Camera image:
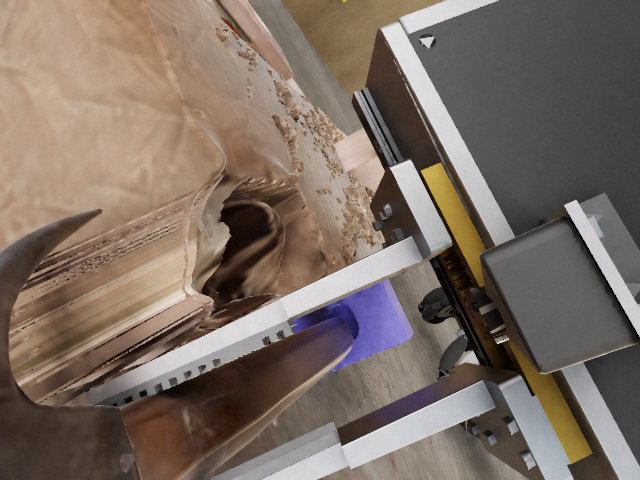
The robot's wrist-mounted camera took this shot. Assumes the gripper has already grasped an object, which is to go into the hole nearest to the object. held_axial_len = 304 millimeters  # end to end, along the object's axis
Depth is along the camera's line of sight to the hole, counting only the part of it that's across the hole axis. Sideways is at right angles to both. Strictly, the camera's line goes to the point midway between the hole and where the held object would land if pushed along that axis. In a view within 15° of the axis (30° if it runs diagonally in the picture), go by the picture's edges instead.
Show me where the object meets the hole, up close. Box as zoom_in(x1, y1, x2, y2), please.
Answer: zoom_in(240, 260, 370, 390)
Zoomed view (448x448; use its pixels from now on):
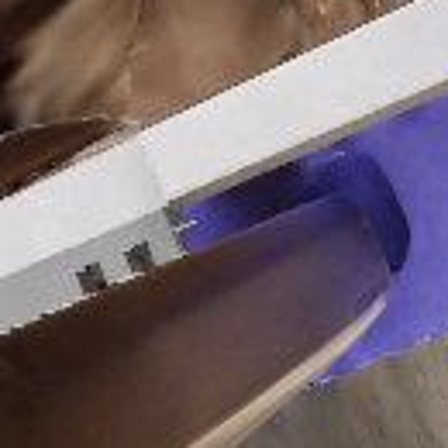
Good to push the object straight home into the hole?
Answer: Not yet. Tilt the object's back end 5 deg farther from the camera, pivoting on its leading end. Move the object 7 mm up in the image and 8 mm closer to the camera. Then push it straight in.
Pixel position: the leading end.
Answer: (339, 260)
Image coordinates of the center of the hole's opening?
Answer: (354, 217)
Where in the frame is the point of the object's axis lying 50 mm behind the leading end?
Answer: (290, 290)
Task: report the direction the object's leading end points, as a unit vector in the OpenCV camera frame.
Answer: [0.24, 0.10, 0.97]
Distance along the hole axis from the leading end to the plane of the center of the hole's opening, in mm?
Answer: Can't tell exactly from this far: roughly 0 to 12 mm. A closer look would settle it.
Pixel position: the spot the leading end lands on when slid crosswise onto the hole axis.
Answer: (353, 218)
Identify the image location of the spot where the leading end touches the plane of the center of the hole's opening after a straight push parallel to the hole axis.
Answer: (341, 258)
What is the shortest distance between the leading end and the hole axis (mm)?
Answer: 10 mm
